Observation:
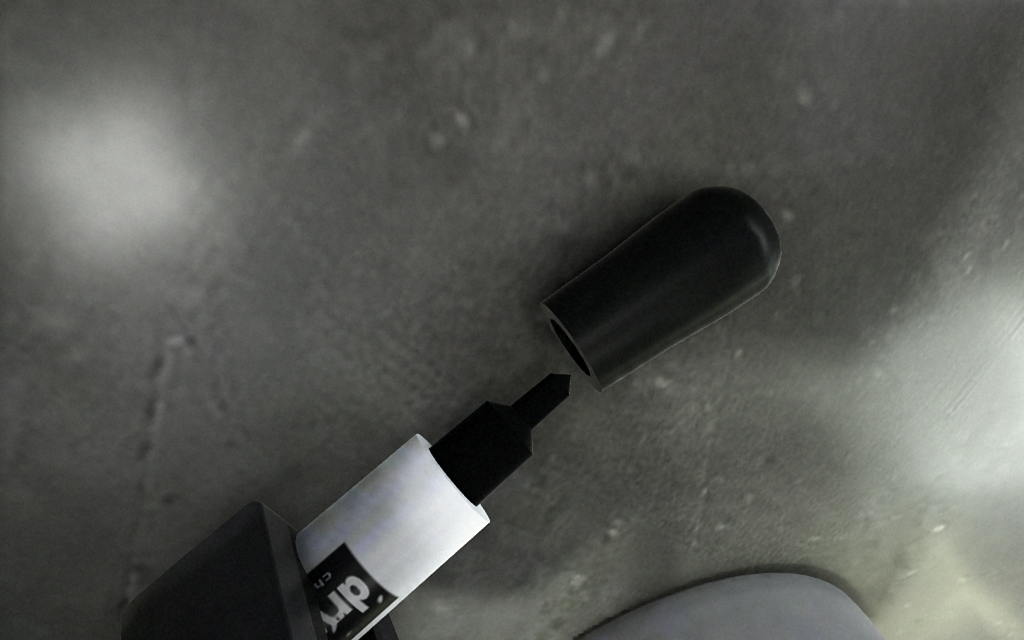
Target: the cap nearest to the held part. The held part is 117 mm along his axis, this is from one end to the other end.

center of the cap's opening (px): [570, 347]
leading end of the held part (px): [570, 374]
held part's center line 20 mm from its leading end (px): [458, 472]
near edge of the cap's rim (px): [573, 344]
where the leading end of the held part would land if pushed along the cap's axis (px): [591, 361]
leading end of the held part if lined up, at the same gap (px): [551, 359]
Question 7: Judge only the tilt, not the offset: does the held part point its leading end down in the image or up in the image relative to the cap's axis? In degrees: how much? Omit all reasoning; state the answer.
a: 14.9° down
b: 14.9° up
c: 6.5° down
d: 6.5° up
d
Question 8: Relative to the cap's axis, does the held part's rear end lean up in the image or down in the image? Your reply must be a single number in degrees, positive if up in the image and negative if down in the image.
-6.5
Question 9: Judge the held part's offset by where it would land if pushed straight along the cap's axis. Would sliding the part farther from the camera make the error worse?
No
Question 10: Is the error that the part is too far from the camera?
No
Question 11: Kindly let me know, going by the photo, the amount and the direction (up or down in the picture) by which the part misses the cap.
Down, 3.4 mm
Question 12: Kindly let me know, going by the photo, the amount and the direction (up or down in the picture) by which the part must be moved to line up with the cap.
Up, 3.4 mm
